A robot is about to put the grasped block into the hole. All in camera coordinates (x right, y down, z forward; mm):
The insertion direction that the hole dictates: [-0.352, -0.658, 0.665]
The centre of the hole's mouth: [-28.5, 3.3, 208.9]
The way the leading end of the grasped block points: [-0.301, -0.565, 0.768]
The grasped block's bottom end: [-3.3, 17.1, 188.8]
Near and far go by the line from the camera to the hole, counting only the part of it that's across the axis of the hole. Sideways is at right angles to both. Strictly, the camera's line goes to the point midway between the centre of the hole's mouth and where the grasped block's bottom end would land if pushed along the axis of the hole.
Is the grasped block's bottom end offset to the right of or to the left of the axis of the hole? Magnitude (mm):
Right, 15.8 mm
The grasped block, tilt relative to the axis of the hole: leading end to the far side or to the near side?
Far side
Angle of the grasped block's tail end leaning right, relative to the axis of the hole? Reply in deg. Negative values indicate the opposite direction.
-1.1
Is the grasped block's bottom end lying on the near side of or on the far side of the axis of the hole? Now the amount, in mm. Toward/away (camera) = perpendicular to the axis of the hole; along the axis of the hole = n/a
Near side, 1.0 mm
